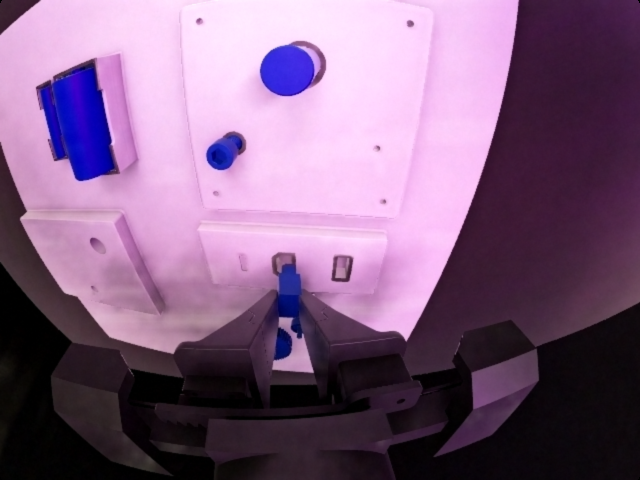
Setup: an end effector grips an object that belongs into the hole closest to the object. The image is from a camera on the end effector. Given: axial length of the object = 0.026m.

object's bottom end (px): (287, 273)
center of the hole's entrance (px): (283, 266)
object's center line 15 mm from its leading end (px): (288, 291)
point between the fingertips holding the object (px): (289, 294)
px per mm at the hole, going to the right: 1.6
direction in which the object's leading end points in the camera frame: [-0.12, -0.62, 0.78]
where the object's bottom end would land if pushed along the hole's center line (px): (288, 266)
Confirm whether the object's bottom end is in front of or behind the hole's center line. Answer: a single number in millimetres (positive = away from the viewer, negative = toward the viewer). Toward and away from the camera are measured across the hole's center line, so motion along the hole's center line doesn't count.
-0.7
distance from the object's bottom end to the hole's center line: 2.9 mm
